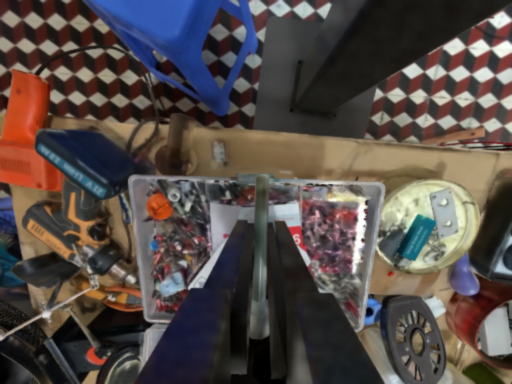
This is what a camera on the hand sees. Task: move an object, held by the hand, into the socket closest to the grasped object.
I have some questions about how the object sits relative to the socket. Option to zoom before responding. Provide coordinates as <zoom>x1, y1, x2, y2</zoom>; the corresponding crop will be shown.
<zoom>130, 194, 320, 384</zoom>
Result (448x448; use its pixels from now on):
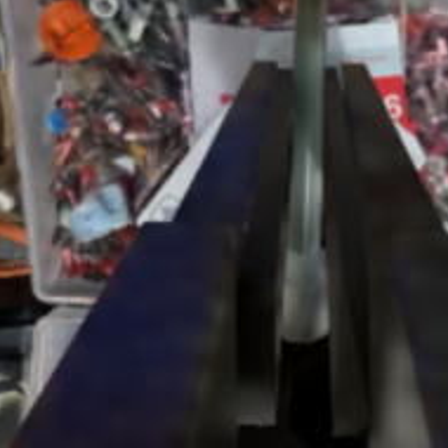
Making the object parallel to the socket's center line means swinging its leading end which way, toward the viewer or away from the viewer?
away
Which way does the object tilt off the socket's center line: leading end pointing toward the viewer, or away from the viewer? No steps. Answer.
toward
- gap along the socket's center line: 8.8 mm
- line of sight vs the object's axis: 50 degrees
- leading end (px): (299, 324)
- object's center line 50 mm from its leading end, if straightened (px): (316, 22)
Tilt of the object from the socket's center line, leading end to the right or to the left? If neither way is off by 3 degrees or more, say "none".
none
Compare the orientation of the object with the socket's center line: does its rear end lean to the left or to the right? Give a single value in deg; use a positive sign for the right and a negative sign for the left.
-1
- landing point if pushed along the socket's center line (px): (296, 369)
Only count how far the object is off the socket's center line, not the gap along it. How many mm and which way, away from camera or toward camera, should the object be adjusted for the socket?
4.3 mm toward the camera.
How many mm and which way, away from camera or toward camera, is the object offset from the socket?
4.3 mm away from the camera.
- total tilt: 8 degrees
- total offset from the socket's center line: 7.0 mm
